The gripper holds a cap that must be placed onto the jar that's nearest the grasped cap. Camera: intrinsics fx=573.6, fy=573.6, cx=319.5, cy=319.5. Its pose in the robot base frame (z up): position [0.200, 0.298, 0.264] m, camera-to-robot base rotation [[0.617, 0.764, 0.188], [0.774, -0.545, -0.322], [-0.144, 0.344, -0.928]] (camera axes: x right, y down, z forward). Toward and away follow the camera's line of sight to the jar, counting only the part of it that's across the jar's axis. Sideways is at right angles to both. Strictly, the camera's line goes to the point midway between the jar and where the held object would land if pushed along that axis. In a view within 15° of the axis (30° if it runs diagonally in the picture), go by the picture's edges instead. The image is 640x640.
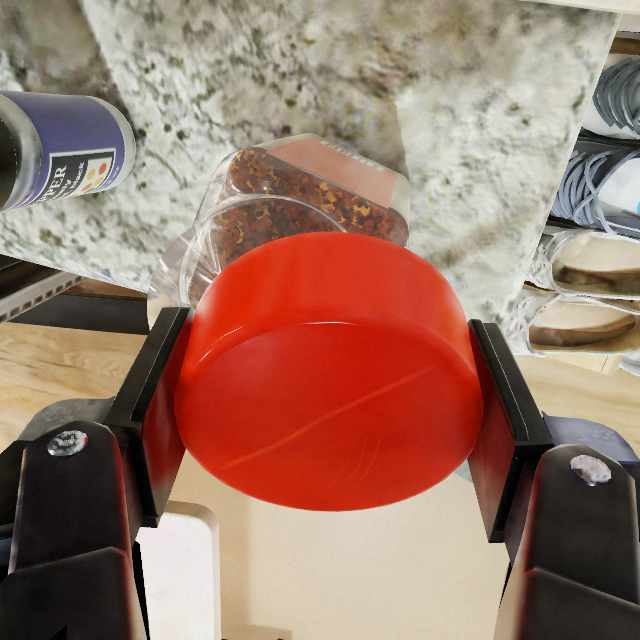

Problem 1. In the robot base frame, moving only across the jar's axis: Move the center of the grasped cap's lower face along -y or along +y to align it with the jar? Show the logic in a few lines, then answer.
Move right ≈ -17.4 mm, along [0.91, 0.42, 0.00]
Move farther from the camera ≈ 8.9 mm, along [0.42, -0.91, 0.00]
y: -17.4 × 0.42 + 8.9 × -0.91 = -15.4 mm
Answer: -y

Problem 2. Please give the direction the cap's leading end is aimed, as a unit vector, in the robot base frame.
[-0.35, 0.13, -0.93]

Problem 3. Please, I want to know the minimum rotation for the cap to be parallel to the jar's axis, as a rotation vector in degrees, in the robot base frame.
[-8, -20, 0]

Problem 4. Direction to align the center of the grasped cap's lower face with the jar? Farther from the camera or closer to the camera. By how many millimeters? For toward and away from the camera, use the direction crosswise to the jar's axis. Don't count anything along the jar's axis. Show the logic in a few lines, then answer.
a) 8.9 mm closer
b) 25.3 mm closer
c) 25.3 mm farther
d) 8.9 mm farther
Leading end at (329, 347), jar at (251, 324)
Gap along the axis ≈ 11.1 mm
Pushed straight on, it lands at (335, 328)
Its miss has a component of 36.0 px closer to the camera
Scale that way ≈ 4.04 px/mm
Offset = 36.0 / 4.04 = 8.9 mm
Answer: d

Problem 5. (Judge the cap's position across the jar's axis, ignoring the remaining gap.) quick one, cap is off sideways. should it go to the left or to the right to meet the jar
to the left

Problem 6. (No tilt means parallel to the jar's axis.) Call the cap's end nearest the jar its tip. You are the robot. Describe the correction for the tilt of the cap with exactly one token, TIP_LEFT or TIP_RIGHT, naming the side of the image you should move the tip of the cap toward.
TIP_RIGHT

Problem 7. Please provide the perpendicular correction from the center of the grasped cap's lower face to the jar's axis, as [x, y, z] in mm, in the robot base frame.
[-12.1, -15.3, 0.0]

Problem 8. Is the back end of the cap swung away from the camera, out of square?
Yes

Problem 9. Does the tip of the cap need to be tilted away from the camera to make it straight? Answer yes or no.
yes

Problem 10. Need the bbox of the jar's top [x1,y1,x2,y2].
[145, 214, 359, 420]

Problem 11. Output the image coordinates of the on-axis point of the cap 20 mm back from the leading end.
(328, 423)

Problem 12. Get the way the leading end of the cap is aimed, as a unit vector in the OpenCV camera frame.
[0.02, -0.66, 0.76]
